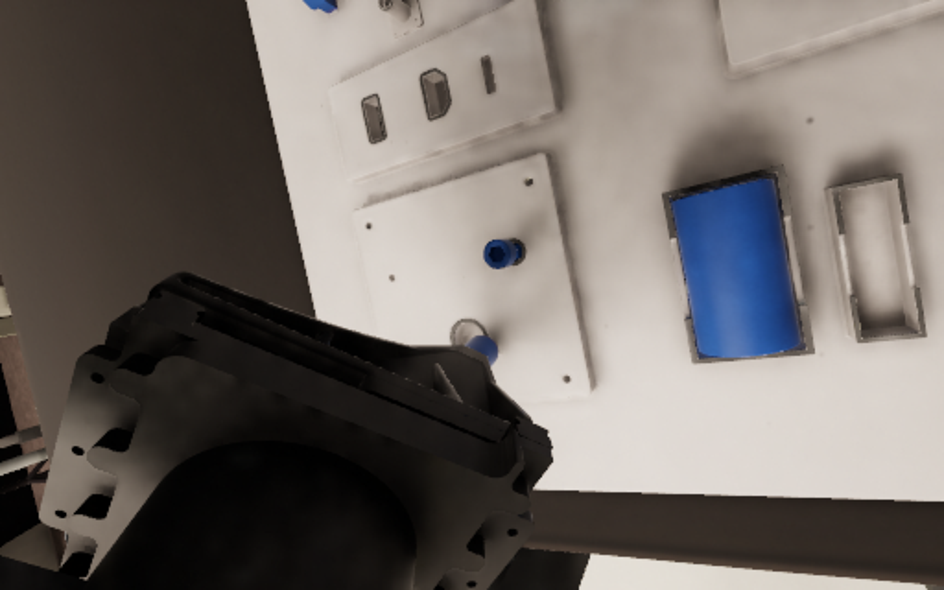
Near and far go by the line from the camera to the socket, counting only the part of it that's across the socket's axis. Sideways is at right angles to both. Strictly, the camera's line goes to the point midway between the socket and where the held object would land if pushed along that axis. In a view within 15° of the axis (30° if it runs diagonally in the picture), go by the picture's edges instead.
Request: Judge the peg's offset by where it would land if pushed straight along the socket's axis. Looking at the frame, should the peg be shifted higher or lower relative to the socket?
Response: Higher
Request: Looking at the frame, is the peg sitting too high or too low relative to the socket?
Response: Too low
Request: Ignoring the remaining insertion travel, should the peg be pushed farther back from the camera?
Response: Yes.
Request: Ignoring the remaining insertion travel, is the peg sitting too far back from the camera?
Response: No.
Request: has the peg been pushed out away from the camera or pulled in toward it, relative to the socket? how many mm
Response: pulled in toward the camera, 7.0 mm
